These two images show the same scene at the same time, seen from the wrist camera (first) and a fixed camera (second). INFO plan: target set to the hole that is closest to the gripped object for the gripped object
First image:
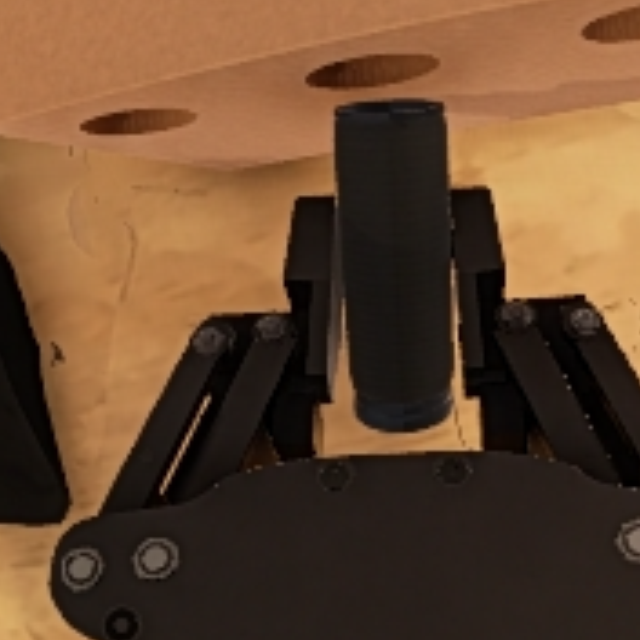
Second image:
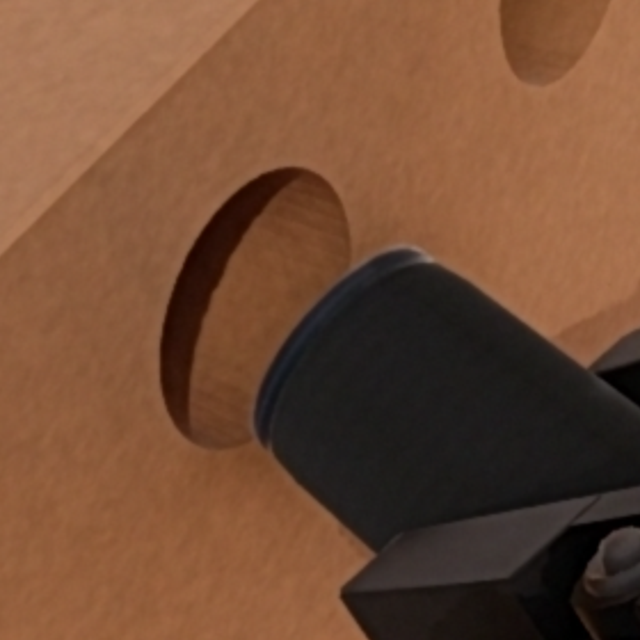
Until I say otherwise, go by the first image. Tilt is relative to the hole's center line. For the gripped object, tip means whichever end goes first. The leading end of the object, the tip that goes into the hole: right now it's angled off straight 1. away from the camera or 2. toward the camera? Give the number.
2

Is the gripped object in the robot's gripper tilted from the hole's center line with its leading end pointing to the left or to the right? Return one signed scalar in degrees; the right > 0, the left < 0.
5

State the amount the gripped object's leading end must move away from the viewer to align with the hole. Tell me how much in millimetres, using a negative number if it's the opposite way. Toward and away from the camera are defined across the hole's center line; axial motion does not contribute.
-2

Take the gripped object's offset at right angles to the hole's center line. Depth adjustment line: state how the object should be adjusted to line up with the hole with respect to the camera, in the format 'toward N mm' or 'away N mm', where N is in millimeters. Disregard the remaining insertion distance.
toward 2 mm

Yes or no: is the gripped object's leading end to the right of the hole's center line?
yes

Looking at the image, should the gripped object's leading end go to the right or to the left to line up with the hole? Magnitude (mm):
2 mm left
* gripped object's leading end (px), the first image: [389, 106]
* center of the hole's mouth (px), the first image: [372, 72]
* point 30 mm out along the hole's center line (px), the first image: [395, 245]
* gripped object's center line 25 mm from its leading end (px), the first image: [395, 243]
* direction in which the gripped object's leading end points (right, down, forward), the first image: [-0.05, -0.97, -0.24]
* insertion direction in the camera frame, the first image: [-0.13, -0.99, 0.07]
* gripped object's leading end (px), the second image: [338, 347]
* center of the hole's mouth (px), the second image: [261, 311]
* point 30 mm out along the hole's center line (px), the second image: [618, 454]
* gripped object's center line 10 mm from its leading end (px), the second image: [436, 427]
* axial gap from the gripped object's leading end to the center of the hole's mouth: 6 mm
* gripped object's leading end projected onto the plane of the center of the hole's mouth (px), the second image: [280, 323]
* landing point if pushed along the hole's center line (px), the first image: [384, 73]
